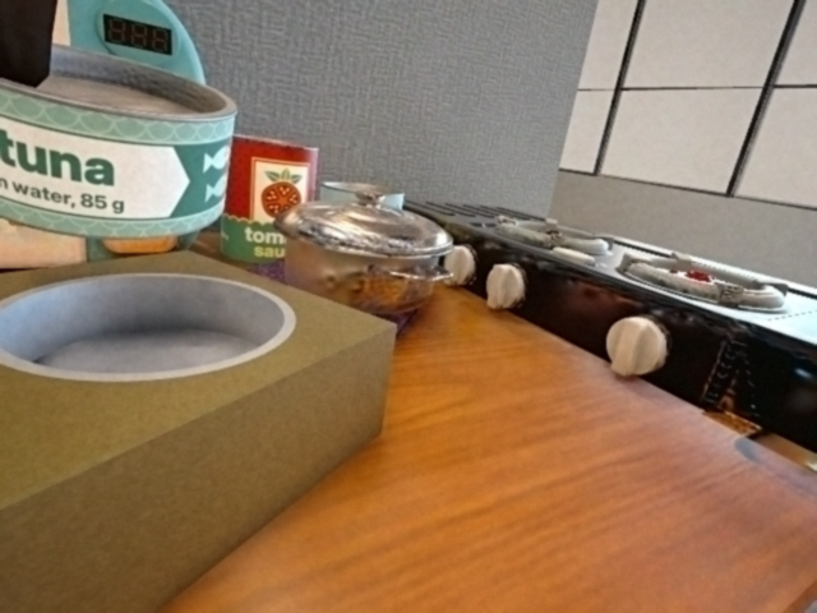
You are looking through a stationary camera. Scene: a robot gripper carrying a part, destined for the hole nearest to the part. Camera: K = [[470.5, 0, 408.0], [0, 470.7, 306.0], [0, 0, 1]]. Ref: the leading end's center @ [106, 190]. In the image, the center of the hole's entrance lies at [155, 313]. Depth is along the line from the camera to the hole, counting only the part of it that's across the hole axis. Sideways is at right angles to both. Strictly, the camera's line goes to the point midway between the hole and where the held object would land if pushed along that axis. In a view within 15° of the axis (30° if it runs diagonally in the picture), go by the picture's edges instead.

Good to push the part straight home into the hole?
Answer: Not yet. Tilt the part's upper end 3° left and 13° to the far side, pivoting on its leading end. Move the part 10.4 mm right and 29.0 mm to the near side. Then slide it straight in.

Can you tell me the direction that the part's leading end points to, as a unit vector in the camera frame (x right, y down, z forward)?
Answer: [-0.29, 0.83, 0.47]

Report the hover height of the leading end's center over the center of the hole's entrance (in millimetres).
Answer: 27.8

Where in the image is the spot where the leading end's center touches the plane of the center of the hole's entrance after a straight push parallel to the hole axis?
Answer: [112, 281]

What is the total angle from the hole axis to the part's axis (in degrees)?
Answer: 13

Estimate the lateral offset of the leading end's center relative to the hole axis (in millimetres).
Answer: 30.8
